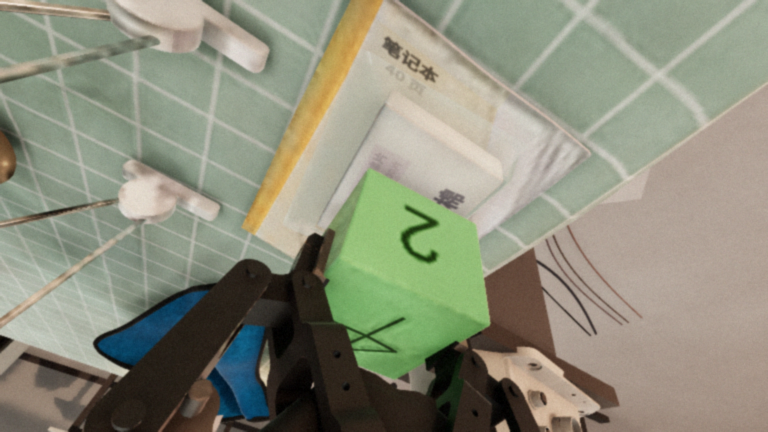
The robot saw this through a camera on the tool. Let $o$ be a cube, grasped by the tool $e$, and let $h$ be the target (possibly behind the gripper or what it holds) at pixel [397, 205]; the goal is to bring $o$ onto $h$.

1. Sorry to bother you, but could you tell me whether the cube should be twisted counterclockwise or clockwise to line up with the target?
Counterclockwise
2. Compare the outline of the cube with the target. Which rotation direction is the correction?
Counterclockwise
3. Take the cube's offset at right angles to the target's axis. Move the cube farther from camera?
No
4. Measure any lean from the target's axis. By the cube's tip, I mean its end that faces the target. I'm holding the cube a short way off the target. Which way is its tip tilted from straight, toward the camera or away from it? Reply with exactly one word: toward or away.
away
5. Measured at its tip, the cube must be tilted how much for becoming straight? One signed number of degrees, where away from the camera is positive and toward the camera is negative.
-5.0°
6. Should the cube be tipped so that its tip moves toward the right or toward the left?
Its tip should move toward the right.
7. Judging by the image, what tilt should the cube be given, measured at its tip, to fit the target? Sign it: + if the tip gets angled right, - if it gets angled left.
2.0°
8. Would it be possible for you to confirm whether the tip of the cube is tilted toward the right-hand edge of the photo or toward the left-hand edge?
It is tilted toward the left-hand edge.
